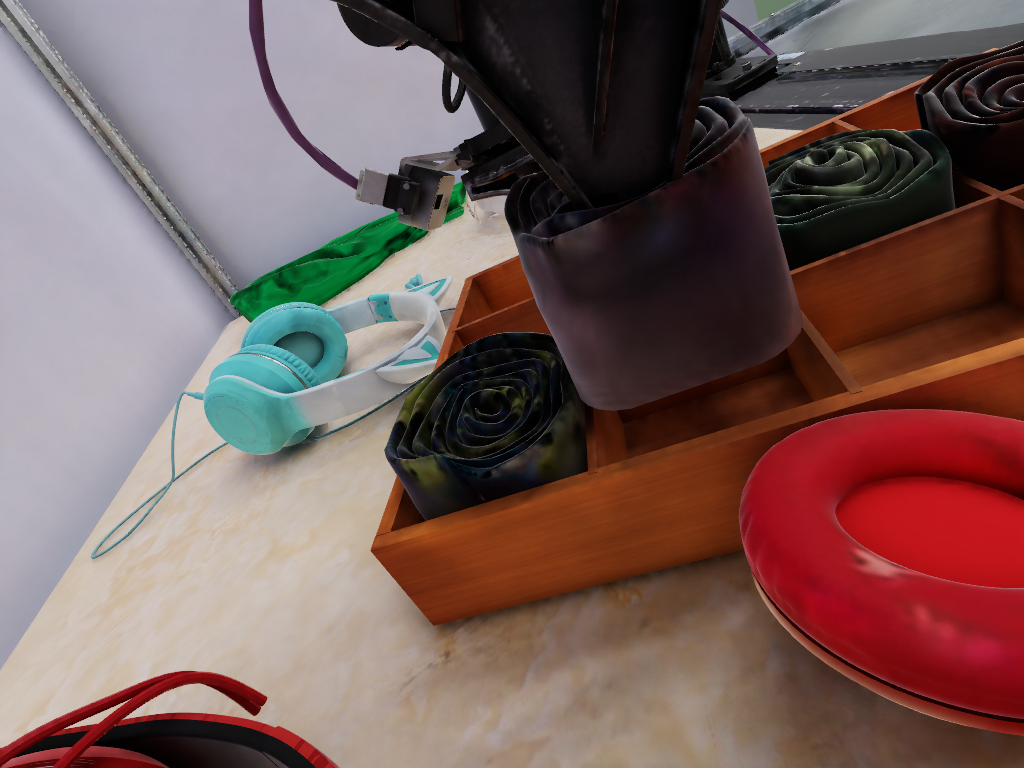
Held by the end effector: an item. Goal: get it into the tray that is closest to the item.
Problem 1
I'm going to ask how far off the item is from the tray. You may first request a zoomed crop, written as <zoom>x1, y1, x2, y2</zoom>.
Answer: <zoom>530, 150, 980, 600</zoom>
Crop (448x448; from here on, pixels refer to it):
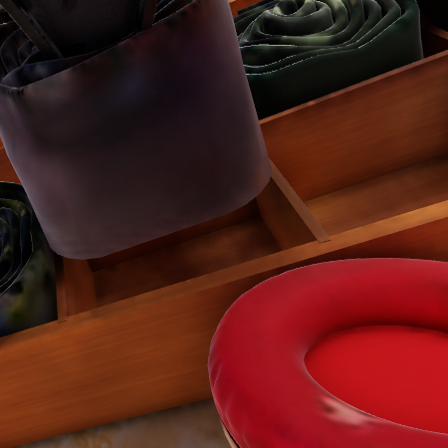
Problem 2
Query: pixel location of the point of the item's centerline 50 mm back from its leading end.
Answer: [99, 66]
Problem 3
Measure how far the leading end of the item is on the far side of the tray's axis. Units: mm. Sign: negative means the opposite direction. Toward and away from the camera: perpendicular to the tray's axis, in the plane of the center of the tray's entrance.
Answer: 8.0
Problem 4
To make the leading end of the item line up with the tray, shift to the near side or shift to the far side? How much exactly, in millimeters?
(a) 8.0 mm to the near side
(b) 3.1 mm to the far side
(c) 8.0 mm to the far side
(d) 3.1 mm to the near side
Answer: a
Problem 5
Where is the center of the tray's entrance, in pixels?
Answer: [161, 215]
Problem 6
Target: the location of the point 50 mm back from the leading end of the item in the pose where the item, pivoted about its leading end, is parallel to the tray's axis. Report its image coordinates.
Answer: [101, 66]
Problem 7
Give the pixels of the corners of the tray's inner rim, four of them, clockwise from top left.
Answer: [58, 199], [239, 132], [317, 240], [66, 317]
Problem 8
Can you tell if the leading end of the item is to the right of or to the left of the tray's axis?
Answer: Left
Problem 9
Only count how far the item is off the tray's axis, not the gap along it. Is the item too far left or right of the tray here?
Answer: left
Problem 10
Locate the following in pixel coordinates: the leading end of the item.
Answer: [145, 183]
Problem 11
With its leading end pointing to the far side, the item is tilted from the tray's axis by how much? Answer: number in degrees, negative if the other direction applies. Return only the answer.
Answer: 0
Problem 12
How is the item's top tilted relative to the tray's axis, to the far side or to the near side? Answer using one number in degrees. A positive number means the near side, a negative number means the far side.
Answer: 0
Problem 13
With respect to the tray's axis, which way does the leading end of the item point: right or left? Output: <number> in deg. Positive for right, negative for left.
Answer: 1
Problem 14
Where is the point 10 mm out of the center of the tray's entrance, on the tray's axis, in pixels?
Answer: [153, 194]
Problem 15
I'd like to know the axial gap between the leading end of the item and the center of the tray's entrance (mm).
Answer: 11.1 mm
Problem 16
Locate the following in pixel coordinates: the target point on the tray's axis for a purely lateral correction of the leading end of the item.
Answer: [152, 192]
